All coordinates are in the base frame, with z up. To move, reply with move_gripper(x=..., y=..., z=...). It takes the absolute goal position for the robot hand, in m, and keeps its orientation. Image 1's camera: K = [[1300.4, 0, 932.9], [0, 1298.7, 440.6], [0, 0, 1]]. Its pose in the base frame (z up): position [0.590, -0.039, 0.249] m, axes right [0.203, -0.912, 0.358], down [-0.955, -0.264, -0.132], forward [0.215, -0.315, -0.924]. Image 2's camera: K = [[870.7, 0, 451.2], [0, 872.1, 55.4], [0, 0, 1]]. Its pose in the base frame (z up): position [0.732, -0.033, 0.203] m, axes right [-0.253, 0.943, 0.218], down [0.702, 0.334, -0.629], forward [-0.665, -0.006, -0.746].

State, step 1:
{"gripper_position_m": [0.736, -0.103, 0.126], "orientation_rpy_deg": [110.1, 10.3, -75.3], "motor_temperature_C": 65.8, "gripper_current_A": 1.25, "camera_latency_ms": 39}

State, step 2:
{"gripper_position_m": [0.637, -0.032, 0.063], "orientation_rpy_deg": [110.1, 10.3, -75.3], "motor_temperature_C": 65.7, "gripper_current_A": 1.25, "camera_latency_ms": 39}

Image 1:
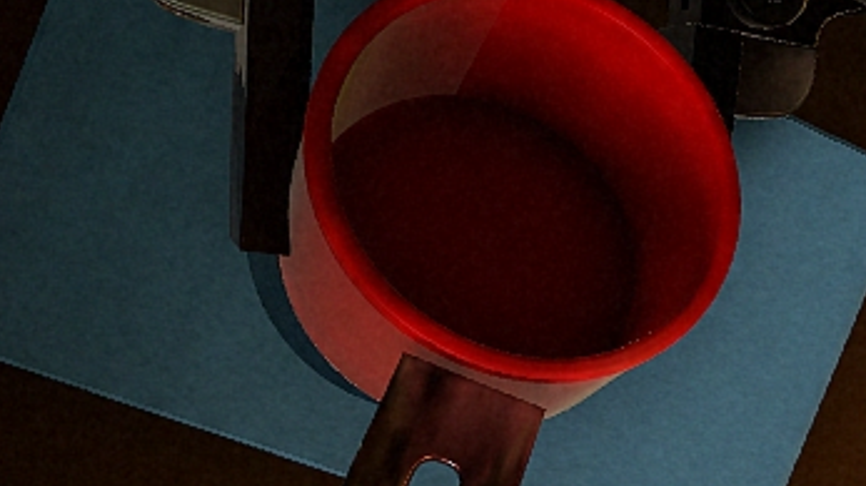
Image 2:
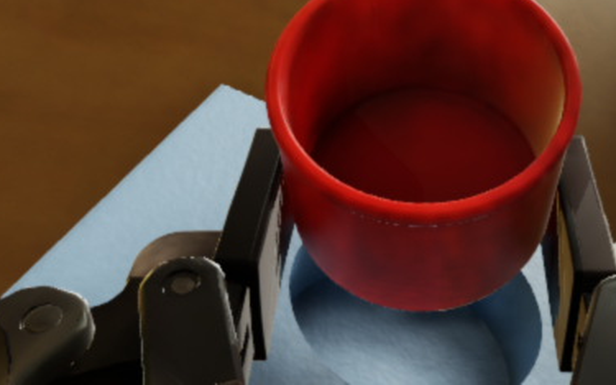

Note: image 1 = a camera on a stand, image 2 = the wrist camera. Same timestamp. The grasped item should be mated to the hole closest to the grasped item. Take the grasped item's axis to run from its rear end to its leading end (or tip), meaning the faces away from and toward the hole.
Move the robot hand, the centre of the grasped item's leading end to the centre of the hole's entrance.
move_gripper(x=0.644, y=-0.025, z=0.035)
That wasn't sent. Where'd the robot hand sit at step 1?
[0.736, -0.103, 0.126]
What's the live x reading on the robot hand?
0.637
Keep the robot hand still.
move_gripper(x=0.637, y=-0.032, z=0.063)
